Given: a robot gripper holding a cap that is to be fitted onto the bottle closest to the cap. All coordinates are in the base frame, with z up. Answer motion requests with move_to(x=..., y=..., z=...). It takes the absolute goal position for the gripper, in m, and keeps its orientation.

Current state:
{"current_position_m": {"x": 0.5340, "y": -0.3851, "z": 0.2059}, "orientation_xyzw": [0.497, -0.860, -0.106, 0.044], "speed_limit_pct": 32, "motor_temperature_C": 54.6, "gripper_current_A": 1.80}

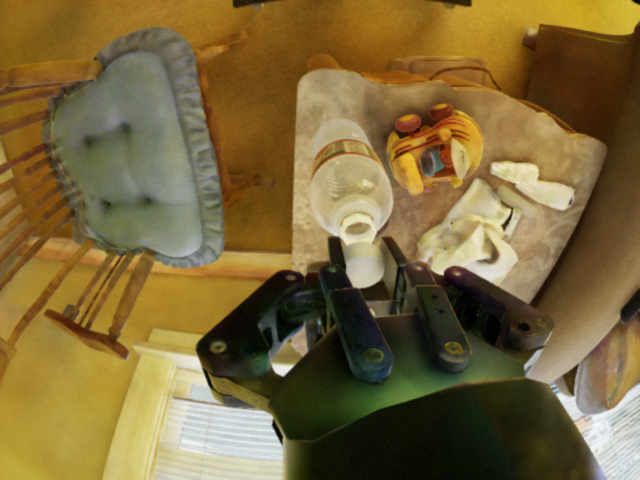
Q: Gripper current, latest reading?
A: 1.80 A

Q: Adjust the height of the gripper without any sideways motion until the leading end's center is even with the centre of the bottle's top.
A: move_to(x=0.5340, y=-0.3851, z=0.1878)

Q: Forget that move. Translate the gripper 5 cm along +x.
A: move_to(x=0.5840, y=-0.3851, z=0.2059)
